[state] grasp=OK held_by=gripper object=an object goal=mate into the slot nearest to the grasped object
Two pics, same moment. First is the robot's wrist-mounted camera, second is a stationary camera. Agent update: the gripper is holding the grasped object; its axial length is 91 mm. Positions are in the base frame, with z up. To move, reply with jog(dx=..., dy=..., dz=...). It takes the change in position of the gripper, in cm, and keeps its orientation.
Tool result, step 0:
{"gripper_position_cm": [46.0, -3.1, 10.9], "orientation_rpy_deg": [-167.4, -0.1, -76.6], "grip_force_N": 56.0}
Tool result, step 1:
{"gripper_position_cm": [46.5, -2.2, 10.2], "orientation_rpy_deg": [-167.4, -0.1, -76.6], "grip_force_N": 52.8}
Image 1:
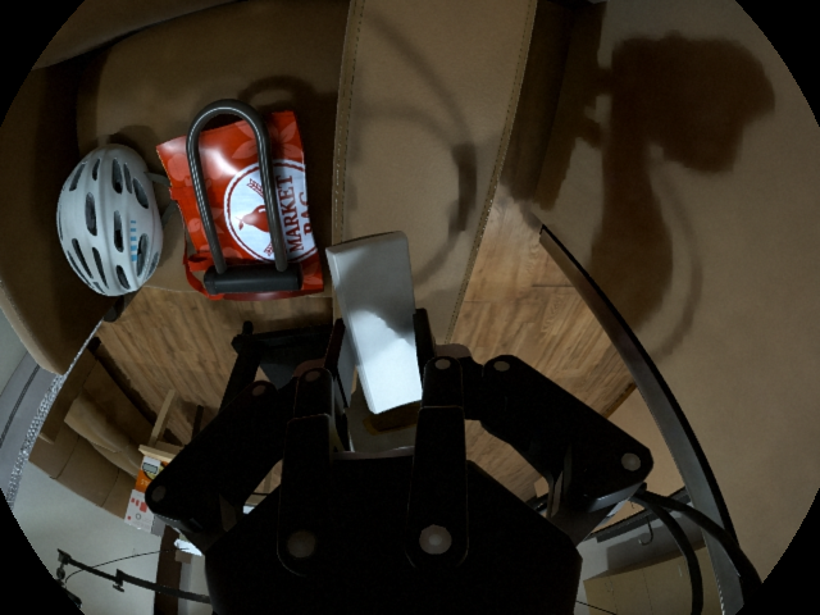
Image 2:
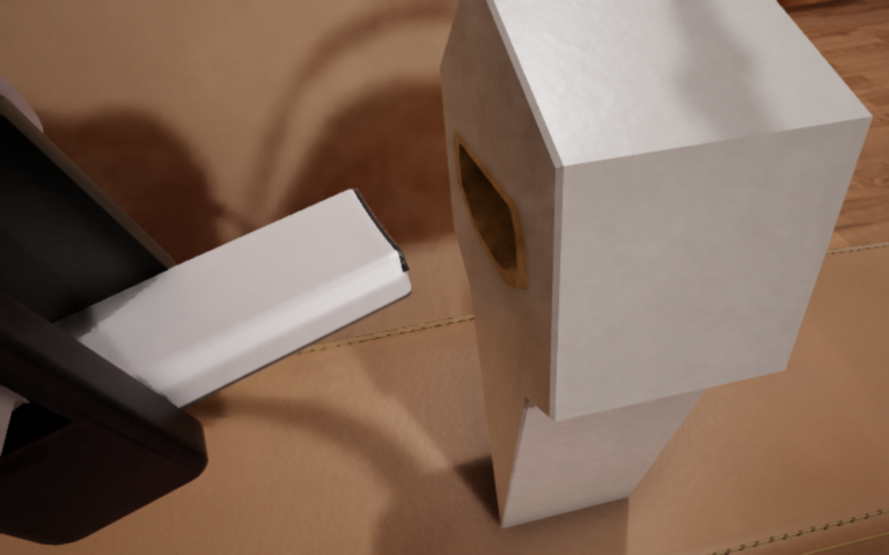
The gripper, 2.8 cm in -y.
jog(dx=0.0, dy=-2.8, dz=0.0)
